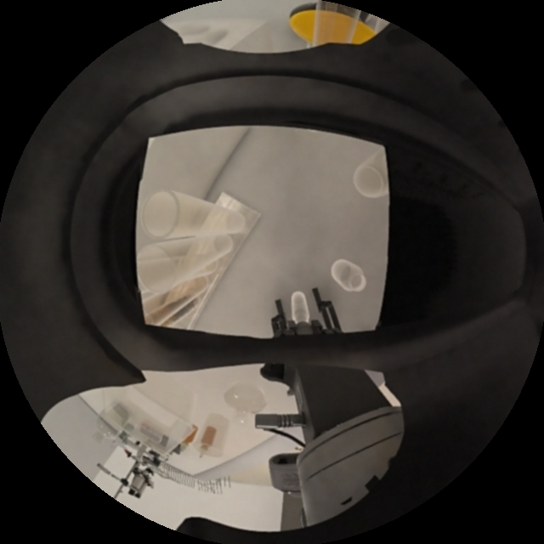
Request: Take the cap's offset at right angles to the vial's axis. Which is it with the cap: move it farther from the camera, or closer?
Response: Move it closer to the camera, 8 mm.
